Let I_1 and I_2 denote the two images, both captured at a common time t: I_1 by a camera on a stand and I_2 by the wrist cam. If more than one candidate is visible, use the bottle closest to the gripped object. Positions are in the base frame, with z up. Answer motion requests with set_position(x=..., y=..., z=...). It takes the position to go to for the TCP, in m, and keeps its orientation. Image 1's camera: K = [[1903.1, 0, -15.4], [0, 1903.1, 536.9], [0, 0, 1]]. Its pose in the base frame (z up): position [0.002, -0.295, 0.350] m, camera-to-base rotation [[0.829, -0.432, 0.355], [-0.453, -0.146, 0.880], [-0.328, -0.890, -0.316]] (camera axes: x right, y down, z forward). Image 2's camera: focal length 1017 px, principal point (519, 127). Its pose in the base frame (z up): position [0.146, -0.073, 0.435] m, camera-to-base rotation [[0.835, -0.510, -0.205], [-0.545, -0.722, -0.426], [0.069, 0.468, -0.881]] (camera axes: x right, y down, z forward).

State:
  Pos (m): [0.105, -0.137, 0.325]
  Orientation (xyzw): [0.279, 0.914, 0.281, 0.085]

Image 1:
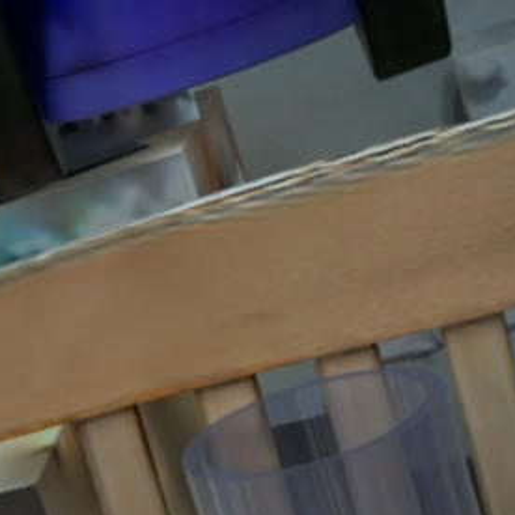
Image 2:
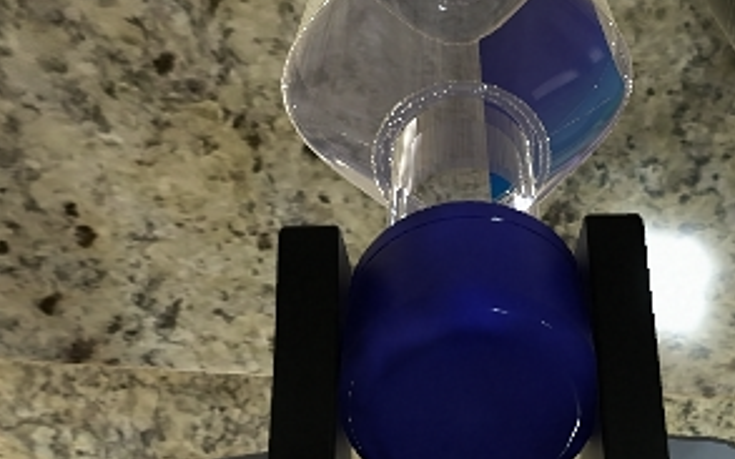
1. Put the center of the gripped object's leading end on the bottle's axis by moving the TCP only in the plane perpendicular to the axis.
set_position(x=0.100, y=-0.145, z=0.325)
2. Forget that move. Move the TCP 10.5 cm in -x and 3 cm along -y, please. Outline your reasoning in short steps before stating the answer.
Now at [0.105, -0.137, 0.325]
Move by [-0.105, -0.030, 0.000]
x: 0.105 - 0.105 = 0.000
y: -0.137 - 0.030 = -0.167
z: 0.325 + 0.000 = 0.325
So: set_position(x=0.000, y=-0.167, z=0.325)
